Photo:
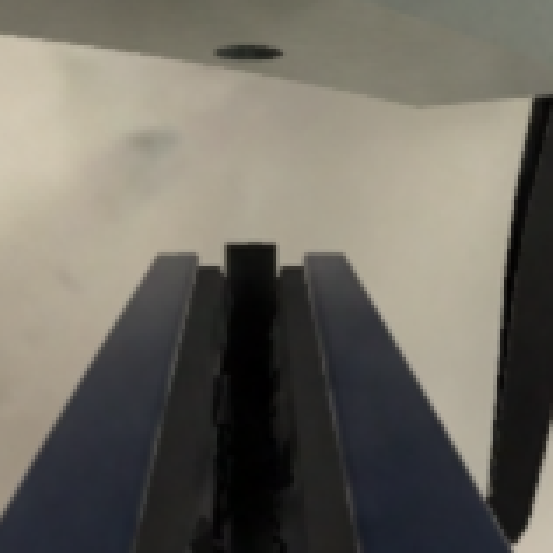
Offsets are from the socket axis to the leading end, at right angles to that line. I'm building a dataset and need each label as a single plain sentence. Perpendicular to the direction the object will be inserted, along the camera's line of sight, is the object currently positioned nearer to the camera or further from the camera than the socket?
It is positioned further from the camera.
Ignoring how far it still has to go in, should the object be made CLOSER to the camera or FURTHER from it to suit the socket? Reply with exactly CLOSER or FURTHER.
CLOSER
